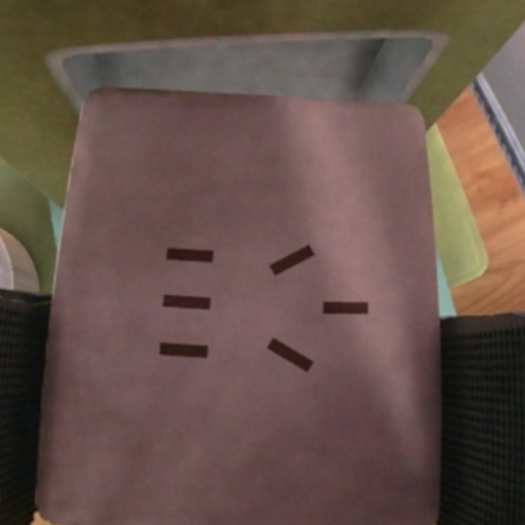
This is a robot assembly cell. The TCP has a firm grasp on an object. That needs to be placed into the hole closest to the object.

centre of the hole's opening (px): (245, 116)
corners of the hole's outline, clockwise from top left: (56, 56), (439, 37), (359, 153), (120, 168)
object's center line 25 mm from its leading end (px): (243, 271)
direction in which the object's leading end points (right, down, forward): [0.04, -0.90, 0.43]
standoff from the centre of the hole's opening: 7.7 mm
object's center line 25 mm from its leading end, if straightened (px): (257, 273)

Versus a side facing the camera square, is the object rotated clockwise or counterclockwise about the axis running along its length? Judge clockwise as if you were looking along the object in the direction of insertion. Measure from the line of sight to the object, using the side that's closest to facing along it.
clockwise

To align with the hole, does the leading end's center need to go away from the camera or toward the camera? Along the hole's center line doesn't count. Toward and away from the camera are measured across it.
toward

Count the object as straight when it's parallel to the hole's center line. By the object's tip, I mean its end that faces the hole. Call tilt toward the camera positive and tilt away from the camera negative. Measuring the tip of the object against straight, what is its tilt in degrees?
-6°

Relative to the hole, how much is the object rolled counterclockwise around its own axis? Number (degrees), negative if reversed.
-1

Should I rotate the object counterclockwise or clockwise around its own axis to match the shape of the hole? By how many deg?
1° counterclockwise

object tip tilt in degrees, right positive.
6

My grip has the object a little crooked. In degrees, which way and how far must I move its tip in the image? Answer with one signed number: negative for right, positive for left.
6°
